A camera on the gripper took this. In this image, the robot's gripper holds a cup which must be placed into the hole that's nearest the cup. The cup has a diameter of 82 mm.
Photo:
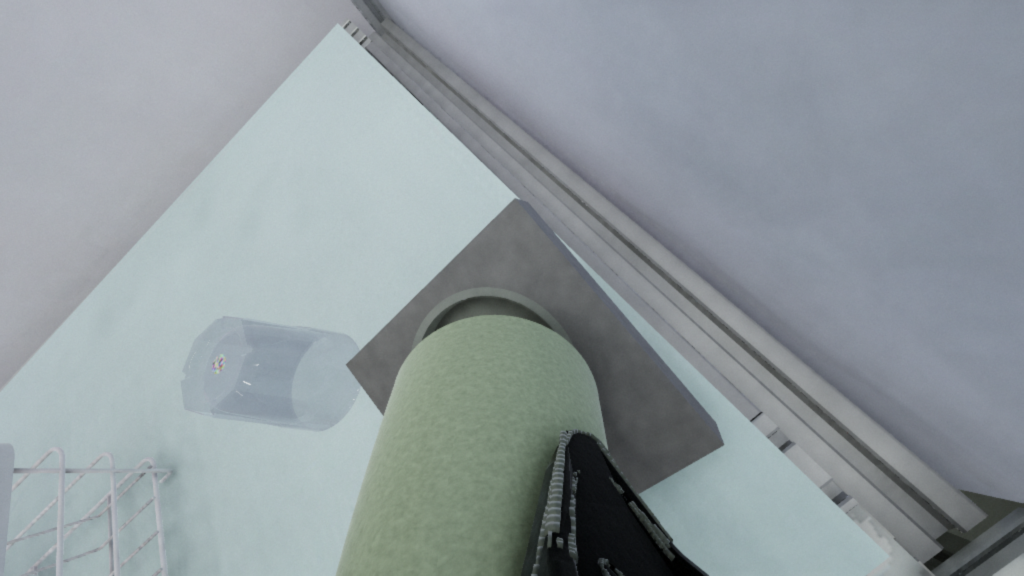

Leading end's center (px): (495, 411)
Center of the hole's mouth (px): (490, 379)
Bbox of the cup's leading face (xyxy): [392, 314, 598, 494]
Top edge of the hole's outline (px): (489, 295)
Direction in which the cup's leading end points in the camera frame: [0.00, -0.28, 0.96]
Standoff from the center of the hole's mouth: 34.2 mm
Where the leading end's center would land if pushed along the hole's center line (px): (521, 381)
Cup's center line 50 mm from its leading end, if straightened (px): (431, 484)

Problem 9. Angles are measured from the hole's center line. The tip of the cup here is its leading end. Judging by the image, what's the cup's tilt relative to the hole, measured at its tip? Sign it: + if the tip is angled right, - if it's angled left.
-18°

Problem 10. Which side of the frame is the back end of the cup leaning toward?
Right

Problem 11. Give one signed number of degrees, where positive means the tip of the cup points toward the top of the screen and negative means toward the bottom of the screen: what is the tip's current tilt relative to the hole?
9

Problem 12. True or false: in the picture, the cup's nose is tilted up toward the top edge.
True
